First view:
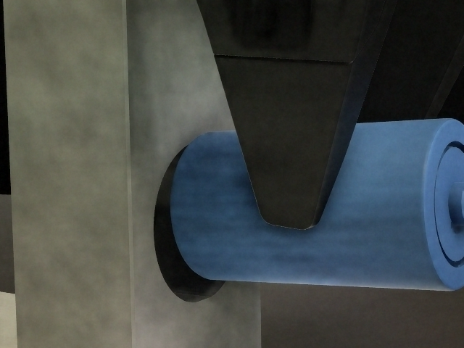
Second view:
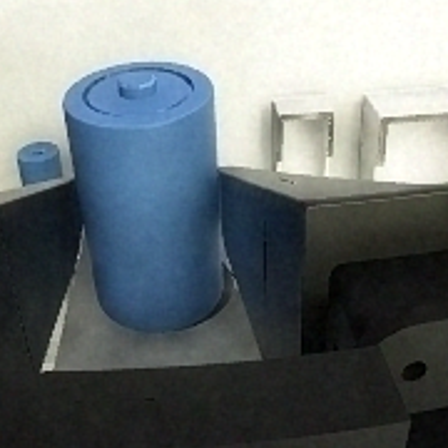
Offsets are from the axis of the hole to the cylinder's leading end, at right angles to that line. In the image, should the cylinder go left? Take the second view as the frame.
No
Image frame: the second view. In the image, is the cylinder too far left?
Yes
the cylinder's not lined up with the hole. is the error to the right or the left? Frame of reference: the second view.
to the left
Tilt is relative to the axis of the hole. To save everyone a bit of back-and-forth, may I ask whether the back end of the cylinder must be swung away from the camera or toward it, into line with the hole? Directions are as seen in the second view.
Away
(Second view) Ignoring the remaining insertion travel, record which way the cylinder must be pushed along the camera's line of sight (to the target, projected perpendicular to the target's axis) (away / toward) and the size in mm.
Away, 3 mm
